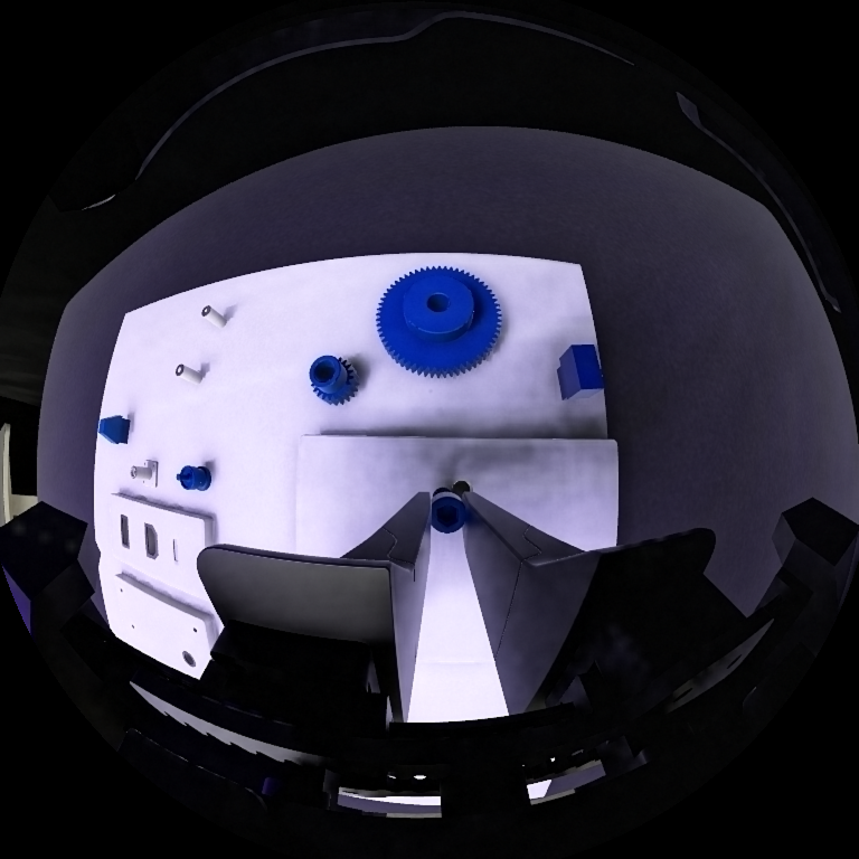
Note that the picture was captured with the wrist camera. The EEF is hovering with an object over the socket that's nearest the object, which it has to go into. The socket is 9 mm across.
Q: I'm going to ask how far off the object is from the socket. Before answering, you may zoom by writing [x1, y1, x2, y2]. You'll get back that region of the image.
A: [390, 430, 510, 550]
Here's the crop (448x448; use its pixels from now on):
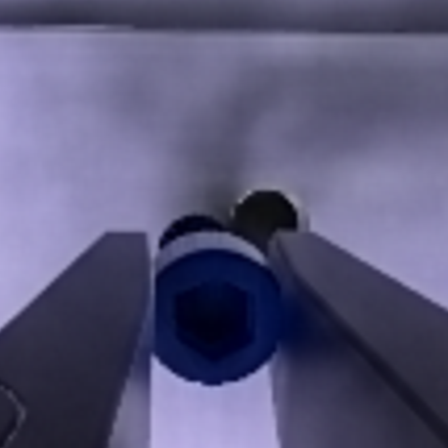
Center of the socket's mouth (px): x=269, y=228
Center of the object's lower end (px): x=195, y=249
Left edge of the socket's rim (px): x=229, y=229
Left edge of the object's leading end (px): x=157, y=250
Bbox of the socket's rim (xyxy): [229, 189, 309, 267]
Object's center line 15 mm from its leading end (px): x=203, y=282
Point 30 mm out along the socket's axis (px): x=291, y=241
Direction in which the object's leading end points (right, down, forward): [-0.01, 0.00, 1.00]
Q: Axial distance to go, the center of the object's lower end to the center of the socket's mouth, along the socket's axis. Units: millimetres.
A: Can't tell exactly from nearly end-on: roughly 0 to 8 mm. A side view would help.
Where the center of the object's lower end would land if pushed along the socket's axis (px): x=195, y=248
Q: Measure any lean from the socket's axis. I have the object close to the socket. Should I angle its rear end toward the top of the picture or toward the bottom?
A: Top
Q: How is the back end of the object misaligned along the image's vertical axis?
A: Tilted down
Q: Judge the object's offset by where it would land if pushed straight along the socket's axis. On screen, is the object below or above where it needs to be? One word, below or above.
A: below
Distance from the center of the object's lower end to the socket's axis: 8.6 mm
